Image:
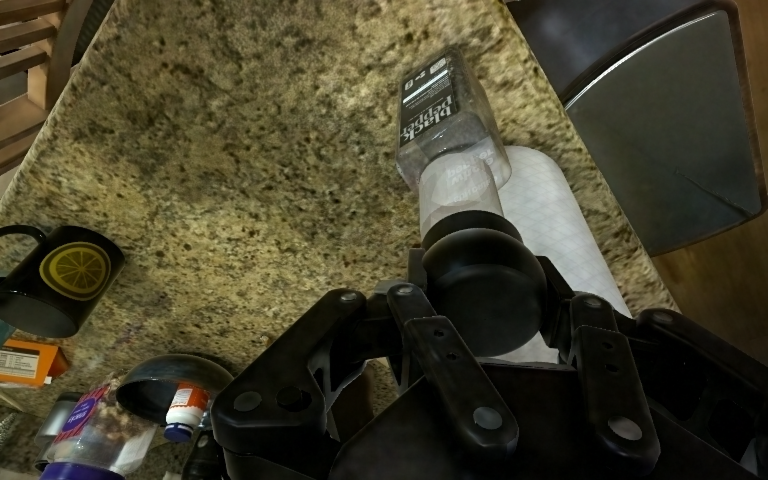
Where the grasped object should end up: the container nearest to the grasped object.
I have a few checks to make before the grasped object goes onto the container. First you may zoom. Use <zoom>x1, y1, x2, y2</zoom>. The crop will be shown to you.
<zoom>360, 170, 590, 400</zoom>
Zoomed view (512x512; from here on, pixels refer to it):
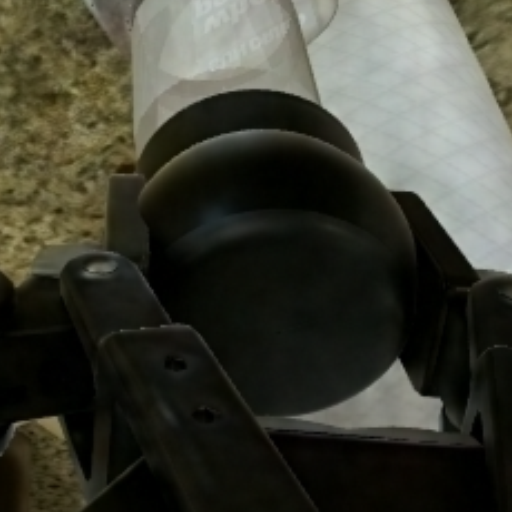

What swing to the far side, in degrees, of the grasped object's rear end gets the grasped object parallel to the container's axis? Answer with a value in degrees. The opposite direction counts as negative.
12.3

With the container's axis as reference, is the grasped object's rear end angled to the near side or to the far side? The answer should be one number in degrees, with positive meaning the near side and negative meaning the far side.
12.3

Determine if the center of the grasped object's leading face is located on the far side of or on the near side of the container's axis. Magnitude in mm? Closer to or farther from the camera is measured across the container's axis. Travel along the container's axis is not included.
0.6 mm to the far side

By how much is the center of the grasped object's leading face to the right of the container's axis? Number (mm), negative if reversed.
2.1

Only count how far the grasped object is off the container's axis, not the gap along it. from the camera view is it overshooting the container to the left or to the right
to the right

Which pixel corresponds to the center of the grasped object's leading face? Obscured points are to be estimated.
(246, 189)

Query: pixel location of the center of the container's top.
(228, 141)

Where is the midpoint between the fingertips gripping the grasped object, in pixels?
(250, 220)

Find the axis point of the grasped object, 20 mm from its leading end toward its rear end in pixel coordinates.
(256, 248)

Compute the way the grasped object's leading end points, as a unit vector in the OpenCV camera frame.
[0.09, -0.52, 0.85]

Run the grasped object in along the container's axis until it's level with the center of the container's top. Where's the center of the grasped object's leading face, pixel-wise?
(238, 142)

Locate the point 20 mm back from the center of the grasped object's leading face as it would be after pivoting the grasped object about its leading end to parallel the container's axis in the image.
(258, 264)

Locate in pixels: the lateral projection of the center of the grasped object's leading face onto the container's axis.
(235, 189)
